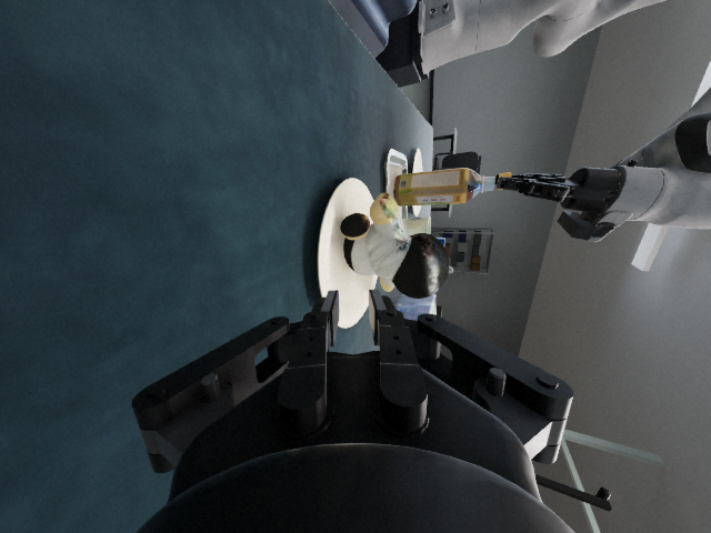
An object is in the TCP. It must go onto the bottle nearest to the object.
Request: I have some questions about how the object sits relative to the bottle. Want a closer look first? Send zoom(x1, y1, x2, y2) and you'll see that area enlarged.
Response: zoom(440, 120, 560, 240)
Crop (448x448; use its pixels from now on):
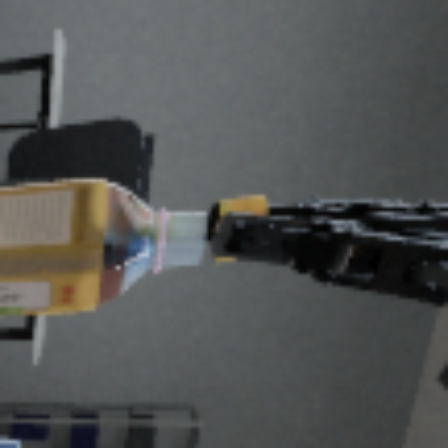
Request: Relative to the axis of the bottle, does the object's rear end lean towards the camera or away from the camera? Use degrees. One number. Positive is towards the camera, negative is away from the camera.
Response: 2
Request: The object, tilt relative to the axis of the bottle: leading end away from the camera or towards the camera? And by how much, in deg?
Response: 2° away
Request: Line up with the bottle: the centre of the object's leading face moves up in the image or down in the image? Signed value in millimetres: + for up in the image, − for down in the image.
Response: -2.4
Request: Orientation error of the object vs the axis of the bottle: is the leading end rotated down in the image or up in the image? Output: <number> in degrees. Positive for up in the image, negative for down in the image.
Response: -4
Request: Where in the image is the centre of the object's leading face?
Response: [216, 232]
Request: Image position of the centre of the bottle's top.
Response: [202, 237]
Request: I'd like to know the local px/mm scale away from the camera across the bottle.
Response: 0.2
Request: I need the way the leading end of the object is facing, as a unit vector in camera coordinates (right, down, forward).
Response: [-0.89, -0.01, 0.45]
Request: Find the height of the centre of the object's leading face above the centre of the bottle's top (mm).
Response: 7.7
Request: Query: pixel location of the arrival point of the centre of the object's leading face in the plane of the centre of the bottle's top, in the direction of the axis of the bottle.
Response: [200, 233]
